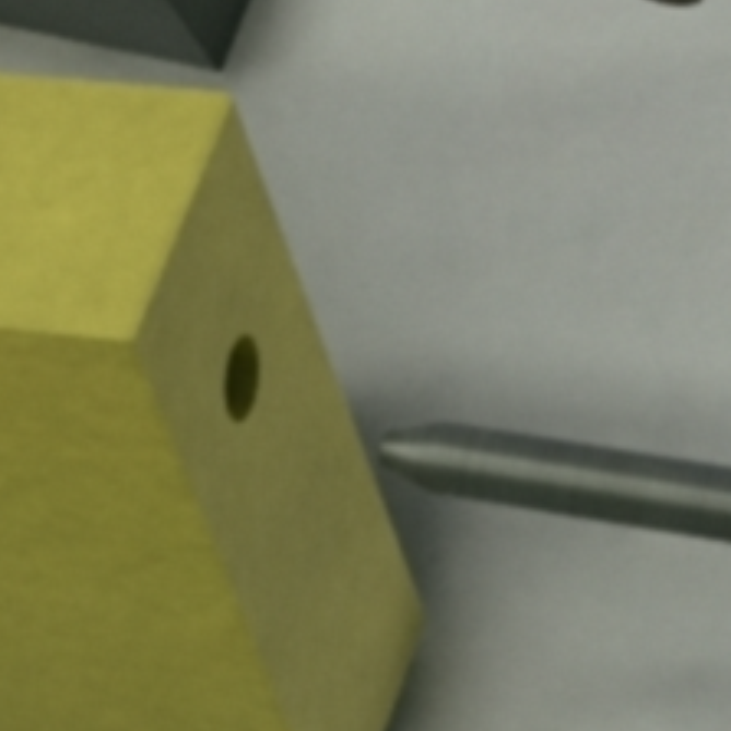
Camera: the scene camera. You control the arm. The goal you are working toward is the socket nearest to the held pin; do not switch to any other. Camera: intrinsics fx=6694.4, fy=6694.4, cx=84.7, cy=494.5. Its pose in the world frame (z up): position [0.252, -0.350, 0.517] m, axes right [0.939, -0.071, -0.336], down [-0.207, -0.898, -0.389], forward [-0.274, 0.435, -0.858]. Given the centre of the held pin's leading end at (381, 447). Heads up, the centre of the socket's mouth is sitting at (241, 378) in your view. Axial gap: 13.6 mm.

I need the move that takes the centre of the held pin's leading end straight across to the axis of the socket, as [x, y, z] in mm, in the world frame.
[1.6, 4.7, -0.7]
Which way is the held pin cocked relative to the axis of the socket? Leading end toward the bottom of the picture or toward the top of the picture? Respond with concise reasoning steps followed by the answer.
Leading end at (381, 447)
20 mm back along its center line: (624, 487)
If it were straight, that would be at (617, 472)
The difference has a component of 14.6 px toward the bottom of the picture
At about 12.68 px/mm, that's 14.6 / 12.68 = 1.2 mm
Its back end leans asin(1.2 / 20) = 3° that way, so its leading end points toward the top of the picture
=> up
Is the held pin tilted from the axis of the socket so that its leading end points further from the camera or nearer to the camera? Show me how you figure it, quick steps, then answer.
Leading end at (381, 447)
20 mm back along its center line: (624, 487)
If it were straight, that would be at (617, 472)
The difference has a component of 11.9 px further from the camera
At about 4.18 px/mm, that's 11.9 / 4.18 = 2.8 mm
Its back end leans asin(2.8 / 20) = 8° that way, so its leading end points nearer to the camera
=> nearer
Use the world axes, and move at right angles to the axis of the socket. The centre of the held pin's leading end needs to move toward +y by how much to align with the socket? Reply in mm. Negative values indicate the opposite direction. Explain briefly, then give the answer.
Move toward the bottom of the picture ≈ -4.4 mm, along [-0.31, -0.88, -0.37]
Move further from the camera ≈ 2.5 mm, along [0.12, 0.35, -0.93]
y: -4.4 × -0.88 + 2.5 × 0.35 = 4.7 mm
=> 4.7
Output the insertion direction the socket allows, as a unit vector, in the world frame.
[-0.94, 0.33, 0.00]
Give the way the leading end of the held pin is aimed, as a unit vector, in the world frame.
[-0.93, 0.33, 0.15]
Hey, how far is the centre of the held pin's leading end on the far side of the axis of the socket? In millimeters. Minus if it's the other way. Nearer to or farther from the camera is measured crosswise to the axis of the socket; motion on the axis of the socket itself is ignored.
-2.5
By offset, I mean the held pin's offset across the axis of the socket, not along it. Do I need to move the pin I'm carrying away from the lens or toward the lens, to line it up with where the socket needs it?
I need to move it away from the lens.
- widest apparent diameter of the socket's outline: 89 px
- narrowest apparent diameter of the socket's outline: 34 px
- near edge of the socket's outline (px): (224, 376)
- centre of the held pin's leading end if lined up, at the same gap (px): (397, 394)
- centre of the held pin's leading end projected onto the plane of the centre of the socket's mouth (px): (224, 431)
